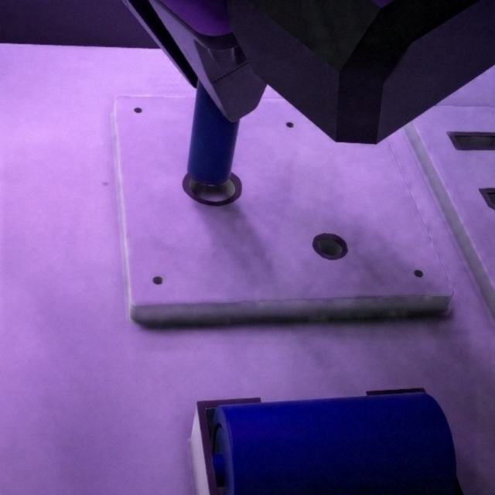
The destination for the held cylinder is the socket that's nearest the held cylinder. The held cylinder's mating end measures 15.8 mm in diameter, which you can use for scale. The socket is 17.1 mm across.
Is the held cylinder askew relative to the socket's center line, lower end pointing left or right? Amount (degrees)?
0 degrees

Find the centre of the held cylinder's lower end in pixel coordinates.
(208, 171)

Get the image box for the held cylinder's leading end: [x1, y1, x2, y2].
[186, 157, 230, 186]

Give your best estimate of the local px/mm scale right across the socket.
2.7

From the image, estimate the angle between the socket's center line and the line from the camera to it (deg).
49 degrees

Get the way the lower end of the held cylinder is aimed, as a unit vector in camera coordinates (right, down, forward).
[-0.15, 0.70, 0.70]

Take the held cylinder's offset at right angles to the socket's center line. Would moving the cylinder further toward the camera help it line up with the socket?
No

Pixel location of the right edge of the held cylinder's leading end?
(230, 175)

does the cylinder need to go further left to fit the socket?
no

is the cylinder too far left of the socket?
yes

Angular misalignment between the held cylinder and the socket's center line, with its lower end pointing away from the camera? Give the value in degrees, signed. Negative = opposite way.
-1

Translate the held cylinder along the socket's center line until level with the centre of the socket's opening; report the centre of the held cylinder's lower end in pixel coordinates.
(206, 187)

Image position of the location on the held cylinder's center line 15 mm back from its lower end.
(213, 138)

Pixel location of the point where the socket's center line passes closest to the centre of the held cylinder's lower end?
(214, 169)

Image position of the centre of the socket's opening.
(212, 185)

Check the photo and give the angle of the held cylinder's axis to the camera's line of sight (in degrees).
51 degrees

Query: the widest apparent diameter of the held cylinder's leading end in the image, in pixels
44 px

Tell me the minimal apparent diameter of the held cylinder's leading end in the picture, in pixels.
28 px
